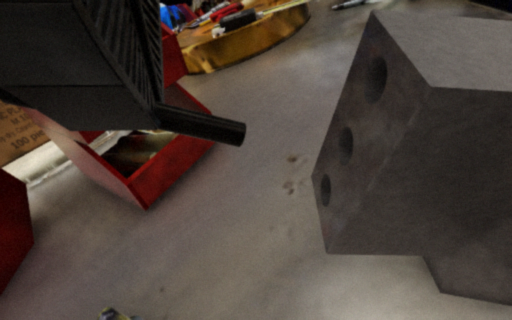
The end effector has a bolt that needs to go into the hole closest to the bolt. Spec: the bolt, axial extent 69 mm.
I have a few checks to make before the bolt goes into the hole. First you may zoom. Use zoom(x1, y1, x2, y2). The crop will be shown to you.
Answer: zoom(100, 30, 380, 310)
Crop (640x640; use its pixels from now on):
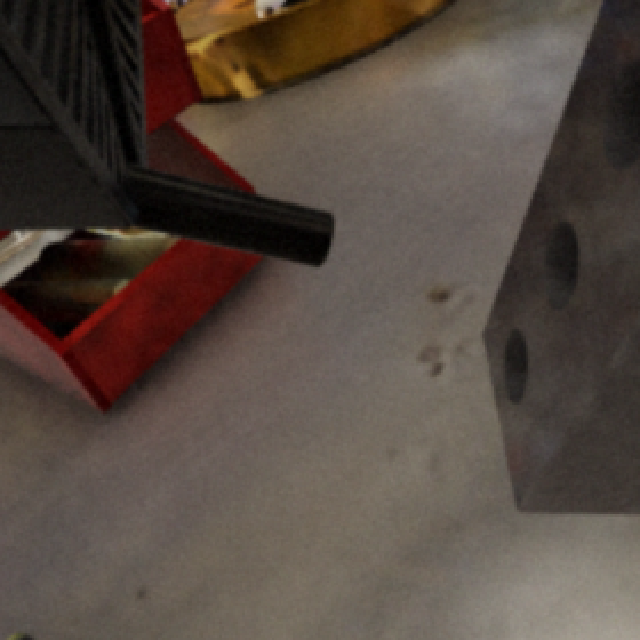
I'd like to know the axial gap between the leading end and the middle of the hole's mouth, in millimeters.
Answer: 34.2 mm
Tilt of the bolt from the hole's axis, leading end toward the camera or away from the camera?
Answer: away
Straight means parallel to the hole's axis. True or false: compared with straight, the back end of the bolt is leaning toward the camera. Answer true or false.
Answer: true
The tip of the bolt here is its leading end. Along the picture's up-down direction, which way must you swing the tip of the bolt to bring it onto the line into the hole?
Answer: Upward
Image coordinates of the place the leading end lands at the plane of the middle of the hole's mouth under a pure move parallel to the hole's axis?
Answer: (552, 251)
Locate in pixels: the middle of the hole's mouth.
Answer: (560, 265)
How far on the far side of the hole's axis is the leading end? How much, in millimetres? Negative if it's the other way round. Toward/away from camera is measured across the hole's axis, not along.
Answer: 3.7
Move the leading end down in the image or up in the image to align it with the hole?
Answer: down
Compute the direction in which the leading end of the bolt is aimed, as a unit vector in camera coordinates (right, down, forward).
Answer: [0.95, 0.20, 0.23]
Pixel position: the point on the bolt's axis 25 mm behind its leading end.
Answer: (154, 201)
